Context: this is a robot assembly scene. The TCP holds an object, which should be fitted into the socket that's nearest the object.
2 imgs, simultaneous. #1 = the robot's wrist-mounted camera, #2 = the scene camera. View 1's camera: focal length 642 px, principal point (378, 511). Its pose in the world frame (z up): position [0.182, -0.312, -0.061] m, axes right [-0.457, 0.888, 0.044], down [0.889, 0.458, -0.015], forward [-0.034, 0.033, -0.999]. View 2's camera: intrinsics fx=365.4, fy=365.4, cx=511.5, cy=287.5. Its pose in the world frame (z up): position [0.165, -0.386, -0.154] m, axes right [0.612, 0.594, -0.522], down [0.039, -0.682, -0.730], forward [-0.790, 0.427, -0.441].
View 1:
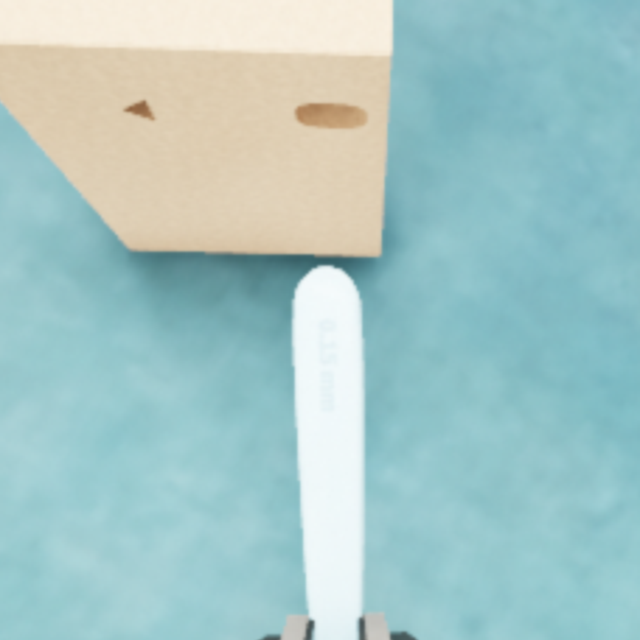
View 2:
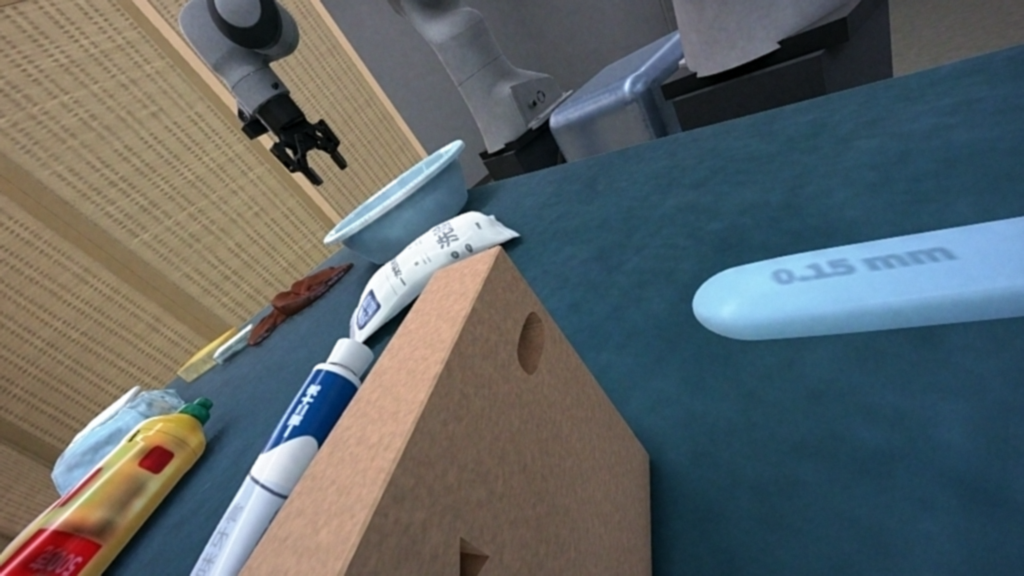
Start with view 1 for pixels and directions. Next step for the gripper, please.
Tilt the object's back end 10° to the near side, pivoting on its leading end. Then slide it straight in.
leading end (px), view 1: (326, 266)
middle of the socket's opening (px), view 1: (331, 116)
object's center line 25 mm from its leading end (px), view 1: (327, 382)
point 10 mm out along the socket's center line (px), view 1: (330, 161)
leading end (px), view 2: (692, 308)
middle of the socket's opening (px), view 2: (532, 341)
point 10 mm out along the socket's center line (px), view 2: (572, 332)
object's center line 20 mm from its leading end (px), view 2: (838, 292)
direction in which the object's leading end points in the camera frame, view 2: [-0.89, 0.15, 0.43]
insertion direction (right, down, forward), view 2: [-0.81, 0.27, 0.52]
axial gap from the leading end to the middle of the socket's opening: 33.4 mm
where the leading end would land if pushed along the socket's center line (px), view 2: (532, 344)
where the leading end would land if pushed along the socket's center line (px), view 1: (329, 117)
